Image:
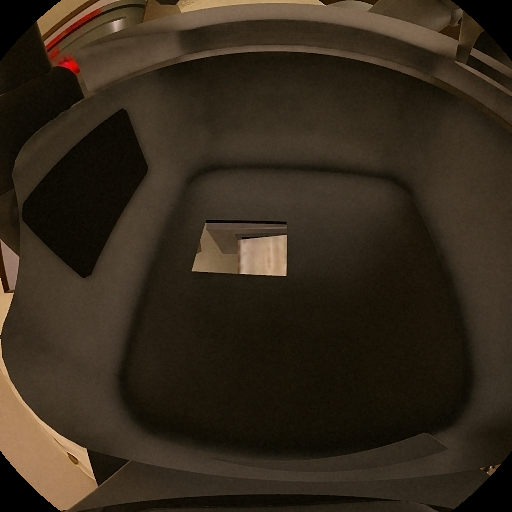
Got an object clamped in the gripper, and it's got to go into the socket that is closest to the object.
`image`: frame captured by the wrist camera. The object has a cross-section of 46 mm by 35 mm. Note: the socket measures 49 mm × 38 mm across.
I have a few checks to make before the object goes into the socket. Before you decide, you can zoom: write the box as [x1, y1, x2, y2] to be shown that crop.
[210, 180, 350, 320]
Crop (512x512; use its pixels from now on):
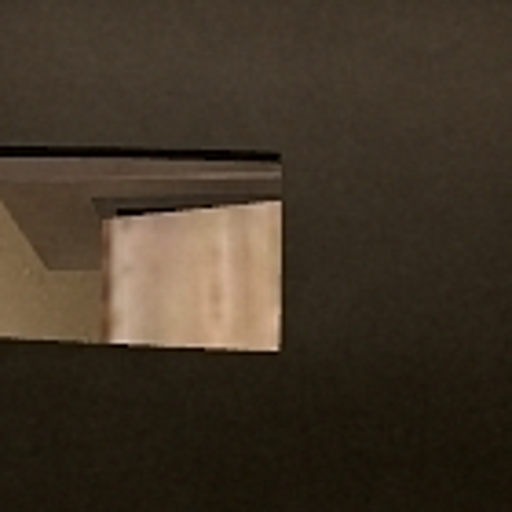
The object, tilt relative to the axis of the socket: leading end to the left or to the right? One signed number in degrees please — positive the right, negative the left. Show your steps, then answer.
Leading end at [243, 237]
10 mm back along its center line: [245, 287]
If it were straight, that would be at [244, 287]
The difference has a component of 0.7 px to the right
At about 5.2 px/mm, that's 0.7 / 5.2 = 0.1 mm
Its back end leans asin(0.1 / 10) = 1° that way, so its leading end points to the left
Answer: -1
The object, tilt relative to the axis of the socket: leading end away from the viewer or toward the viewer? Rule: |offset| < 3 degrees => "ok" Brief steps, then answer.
If it were straight, the object would be seen about 71° from end-on
It's seen about 71° from end-on
Its back end leans 71 - 71 = 0°
Answer: ok
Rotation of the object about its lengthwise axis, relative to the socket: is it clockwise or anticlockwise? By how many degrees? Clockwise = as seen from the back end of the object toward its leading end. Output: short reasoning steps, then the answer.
Across its leading end, its midline runs from [130, 248] to [360, 227]
Matched to the socket, that would run from [125, 240] to [359, 235]
So it's rolled about 12° anticlockwise
Answer: Anticlockwise, 12 degrees
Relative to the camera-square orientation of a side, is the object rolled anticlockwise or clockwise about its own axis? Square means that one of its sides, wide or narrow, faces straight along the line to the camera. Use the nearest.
Anticlockwise
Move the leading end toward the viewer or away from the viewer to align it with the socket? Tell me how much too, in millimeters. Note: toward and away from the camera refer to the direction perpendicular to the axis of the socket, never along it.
Away, 3.0 mm
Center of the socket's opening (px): [225, 230]
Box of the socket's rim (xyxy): [90, 193, 363, 259]
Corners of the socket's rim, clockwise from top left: [90, 197], [363, 193], [333, 257], [115, 259]
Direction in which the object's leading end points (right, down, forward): [-0.01, -0.96, 0.28]
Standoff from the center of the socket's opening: 2.7 mm
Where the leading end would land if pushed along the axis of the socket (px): [242, 224]
